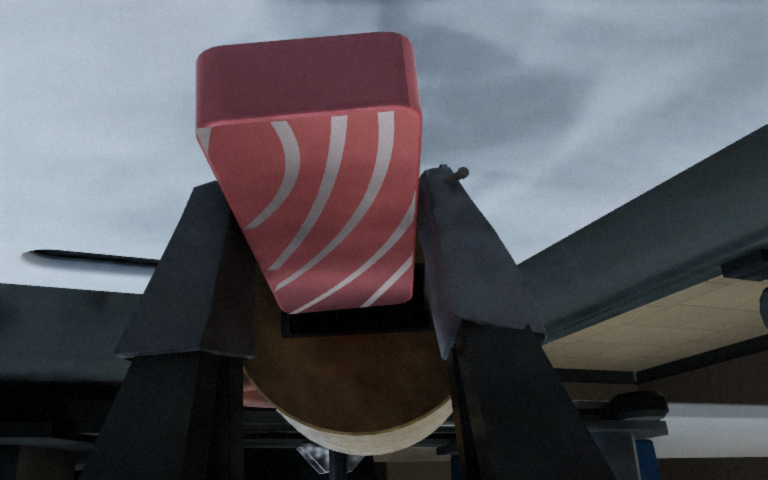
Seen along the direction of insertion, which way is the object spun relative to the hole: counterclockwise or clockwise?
It's spun counterclockwise.
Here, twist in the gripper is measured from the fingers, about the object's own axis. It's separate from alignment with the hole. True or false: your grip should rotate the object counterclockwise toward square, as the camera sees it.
False
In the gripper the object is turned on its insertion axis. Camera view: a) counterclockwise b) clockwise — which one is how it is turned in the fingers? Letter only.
a
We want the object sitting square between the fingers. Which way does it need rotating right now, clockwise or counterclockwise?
It needs rotating clockwise, by 2°.
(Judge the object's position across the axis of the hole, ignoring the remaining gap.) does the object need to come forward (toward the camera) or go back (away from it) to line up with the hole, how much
forward, 2.8 mm
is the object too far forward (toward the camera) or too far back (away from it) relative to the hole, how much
too far back, 2.8 mm
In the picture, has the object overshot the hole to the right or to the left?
It has overshot to the left.
